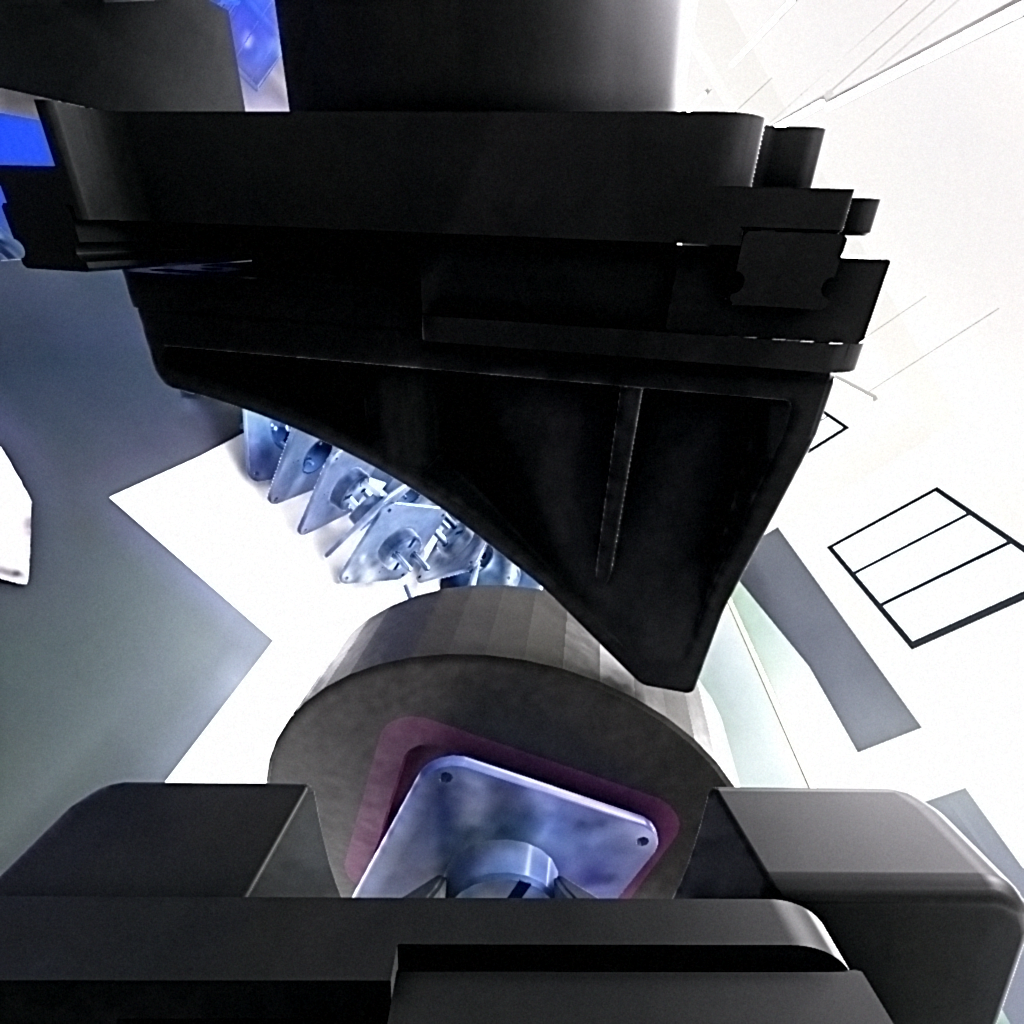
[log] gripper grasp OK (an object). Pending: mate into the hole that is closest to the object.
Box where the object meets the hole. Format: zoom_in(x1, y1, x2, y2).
zoom_in(300, 474, 850, 1024)
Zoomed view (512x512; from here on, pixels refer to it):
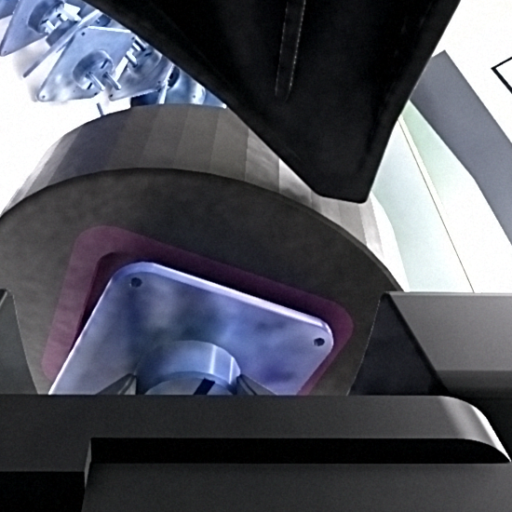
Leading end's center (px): (187, 366)
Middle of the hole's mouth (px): (182, 350)
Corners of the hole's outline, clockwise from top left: (103, 242), (329, 320), (248, 439), (61, 374)
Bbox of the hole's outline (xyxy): [61, 242, 329, 439]
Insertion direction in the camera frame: [0.14, -0.41, 0.90]
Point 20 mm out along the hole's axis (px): (170, 422)
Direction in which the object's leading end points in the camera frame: [-0.03, -0.36, 0.93]
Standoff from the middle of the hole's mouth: 9.8 mm
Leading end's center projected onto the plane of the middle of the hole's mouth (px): (192, 334)

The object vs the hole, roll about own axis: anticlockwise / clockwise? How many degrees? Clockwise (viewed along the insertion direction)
8 deg clockwise

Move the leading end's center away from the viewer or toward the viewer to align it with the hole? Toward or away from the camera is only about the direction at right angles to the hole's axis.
Away

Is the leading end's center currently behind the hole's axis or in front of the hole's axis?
In front

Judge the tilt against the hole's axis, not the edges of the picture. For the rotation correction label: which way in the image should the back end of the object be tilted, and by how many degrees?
Left, 9°

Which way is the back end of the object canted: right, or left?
It's canted right.

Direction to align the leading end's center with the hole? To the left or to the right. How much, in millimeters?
2.1 mm left

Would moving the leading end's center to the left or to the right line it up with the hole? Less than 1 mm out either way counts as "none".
Left

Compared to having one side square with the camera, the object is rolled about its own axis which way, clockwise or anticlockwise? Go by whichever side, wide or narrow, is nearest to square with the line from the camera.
Clockwise

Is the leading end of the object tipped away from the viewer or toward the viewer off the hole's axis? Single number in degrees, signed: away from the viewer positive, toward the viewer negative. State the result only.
4

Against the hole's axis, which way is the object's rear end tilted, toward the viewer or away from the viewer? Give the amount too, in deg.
4 deg toward
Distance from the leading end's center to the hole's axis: 9.0 mm
